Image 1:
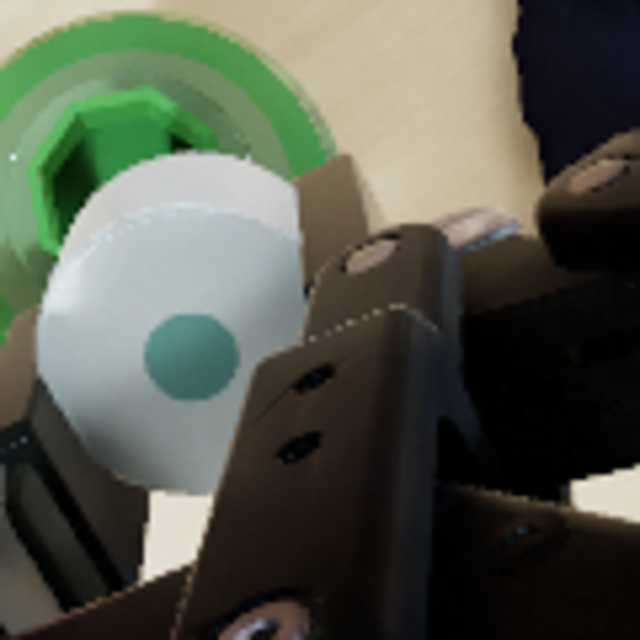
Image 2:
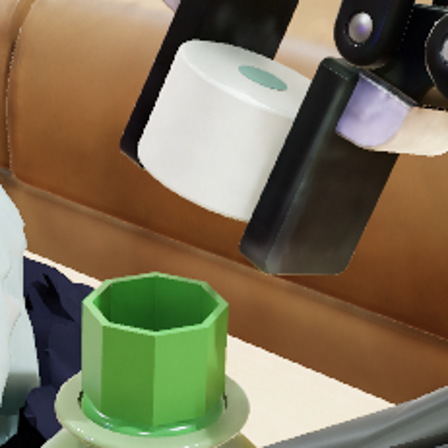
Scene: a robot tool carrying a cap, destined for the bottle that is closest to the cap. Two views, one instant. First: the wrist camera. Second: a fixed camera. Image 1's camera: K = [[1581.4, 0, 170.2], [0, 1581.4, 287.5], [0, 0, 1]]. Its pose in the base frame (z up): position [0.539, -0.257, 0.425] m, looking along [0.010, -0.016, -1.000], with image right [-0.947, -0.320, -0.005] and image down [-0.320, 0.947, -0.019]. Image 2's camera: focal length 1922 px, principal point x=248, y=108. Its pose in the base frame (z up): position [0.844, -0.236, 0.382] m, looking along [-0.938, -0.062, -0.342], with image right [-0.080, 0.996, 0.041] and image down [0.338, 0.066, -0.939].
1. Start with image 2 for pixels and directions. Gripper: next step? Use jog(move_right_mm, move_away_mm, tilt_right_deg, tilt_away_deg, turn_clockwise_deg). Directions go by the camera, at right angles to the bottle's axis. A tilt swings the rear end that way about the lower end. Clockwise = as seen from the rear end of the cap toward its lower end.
jog(-9.8, -10.5, -20, -2, 0)
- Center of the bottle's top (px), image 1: x=128, y=188
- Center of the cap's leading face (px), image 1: x=198, y=286
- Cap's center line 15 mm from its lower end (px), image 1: x=193, y=336
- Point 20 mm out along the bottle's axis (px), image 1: x=122, y=173
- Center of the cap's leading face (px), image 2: x=216, y=183
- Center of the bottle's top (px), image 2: x=155, y=303
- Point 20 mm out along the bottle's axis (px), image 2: x=158, y=194
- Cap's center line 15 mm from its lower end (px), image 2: x=250, y=107
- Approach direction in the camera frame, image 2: [-0.04, 0.94, 0.34]
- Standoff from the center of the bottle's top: 18.0 mm
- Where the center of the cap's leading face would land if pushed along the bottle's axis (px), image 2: x=212, y=278
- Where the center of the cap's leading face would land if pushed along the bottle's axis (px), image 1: x=196, y=289
